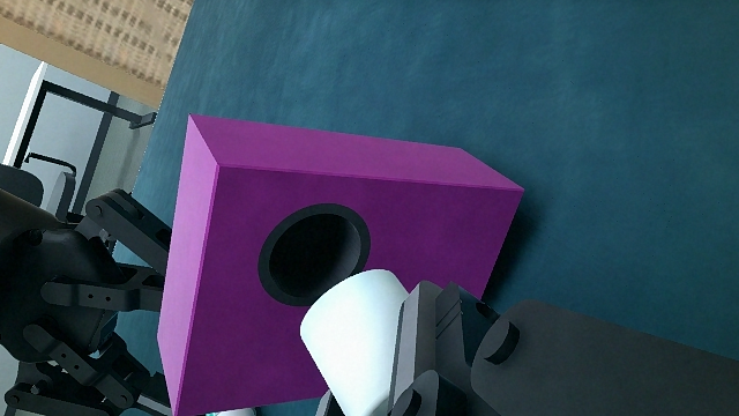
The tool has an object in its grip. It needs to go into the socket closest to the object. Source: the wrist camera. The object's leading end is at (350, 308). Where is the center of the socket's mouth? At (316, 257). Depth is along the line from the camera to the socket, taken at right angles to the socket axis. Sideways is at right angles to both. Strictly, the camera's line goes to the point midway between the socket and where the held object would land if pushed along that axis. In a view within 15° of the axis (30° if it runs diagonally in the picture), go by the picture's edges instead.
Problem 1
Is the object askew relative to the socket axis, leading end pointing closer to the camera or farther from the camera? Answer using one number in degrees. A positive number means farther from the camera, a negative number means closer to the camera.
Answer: -18

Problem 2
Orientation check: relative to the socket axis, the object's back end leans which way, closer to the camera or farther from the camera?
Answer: Farther
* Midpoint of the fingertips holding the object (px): (408, 381)
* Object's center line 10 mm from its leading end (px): (372, 343)
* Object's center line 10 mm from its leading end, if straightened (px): (369, 336)
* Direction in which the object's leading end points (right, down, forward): [-0.51, -0.65, 0.56]

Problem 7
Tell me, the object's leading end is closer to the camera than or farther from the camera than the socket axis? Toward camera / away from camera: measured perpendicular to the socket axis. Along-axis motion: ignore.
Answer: Closer

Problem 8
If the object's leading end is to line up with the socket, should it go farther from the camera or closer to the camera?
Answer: Farther
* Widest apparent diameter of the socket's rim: 98 px
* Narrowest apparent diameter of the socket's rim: 76 px

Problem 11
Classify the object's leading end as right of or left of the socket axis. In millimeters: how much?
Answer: 0.4 mm left

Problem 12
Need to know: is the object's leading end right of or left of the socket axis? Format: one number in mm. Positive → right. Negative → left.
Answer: -0.4
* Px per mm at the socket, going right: 3.8
